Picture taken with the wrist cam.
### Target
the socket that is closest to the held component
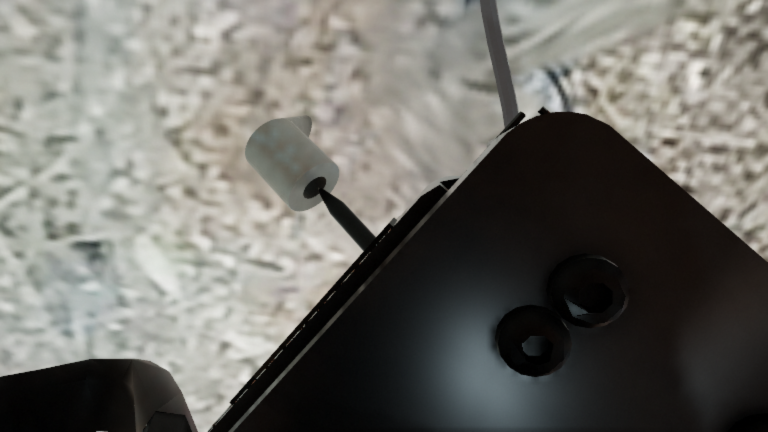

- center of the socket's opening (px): [314, 187]
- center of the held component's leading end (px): [318, 187]
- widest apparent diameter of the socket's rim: 29 px
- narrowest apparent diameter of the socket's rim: 15 px
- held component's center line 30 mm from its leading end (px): [360, 234]
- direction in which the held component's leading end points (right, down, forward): [-0.64, -0.66, 0.39]
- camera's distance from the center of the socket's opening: 16.0 cm
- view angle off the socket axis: 59.7°
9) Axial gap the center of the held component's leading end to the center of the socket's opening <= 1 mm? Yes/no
yes
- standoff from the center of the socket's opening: 0 mm
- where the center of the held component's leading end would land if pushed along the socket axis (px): [317, 187]
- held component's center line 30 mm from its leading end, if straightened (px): [363, 233]
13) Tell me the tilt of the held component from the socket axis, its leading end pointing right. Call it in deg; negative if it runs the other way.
1.8
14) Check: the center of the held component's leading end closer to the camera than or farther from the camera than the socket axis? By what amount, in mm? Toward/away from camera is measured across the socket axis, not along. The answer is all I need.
farther, 1 mm
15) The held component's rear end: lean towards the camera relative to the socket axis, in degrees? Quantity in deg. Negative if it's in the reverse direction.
3.1
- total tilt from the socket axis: 3.6°
